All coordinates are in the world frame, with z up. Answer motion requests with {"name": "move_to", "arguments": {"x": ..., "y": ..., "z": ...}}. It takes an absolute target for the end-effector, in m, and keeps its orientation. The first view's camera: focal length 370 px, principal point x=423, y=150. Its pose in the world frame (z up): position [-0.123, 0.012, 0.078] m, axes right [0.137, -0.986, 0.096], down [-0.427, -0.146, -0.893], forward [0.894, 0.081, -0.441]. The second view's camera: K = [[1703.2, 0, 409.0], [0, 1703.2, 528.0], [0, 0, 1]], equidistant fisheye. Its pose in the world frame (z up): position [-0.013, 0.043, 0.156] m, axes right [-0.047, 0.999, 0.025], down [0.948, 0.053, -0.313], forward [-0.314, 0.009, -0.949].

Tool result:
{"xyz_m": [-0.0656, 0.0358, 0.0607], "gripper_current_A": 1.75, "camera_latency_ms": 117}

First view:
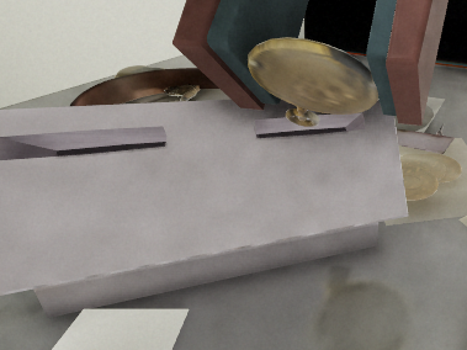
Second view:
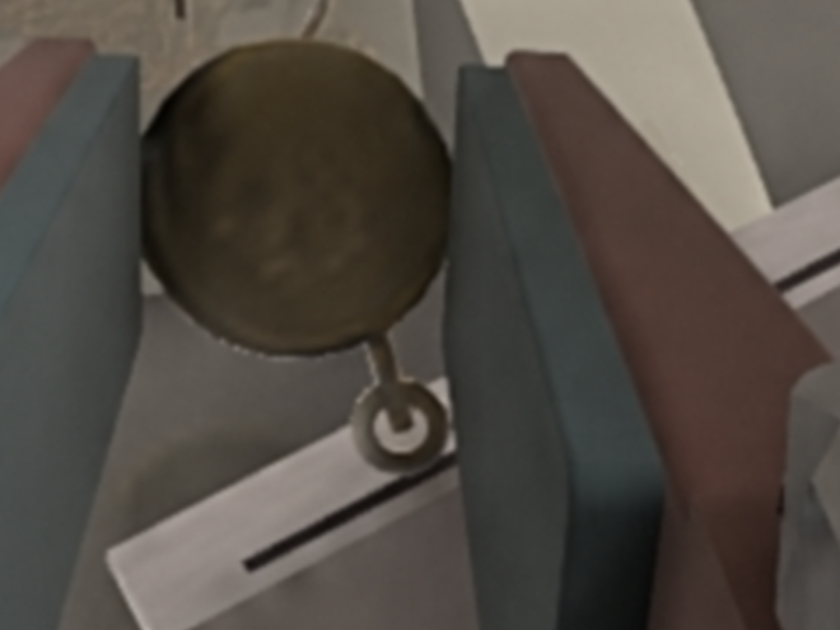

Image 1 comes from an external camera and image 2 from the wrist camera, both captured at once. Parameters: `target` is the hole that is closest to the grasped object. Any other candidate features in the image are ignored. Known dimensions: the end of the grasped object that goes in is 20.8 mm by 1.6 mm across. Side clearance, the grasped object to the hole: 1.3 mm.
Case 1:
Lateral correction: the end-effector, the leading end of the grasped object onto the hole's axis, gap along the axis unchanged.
{"name": "move_to", "arguments": {"x": -0.0645, "y": 0.0336, "z": 0.0603}}
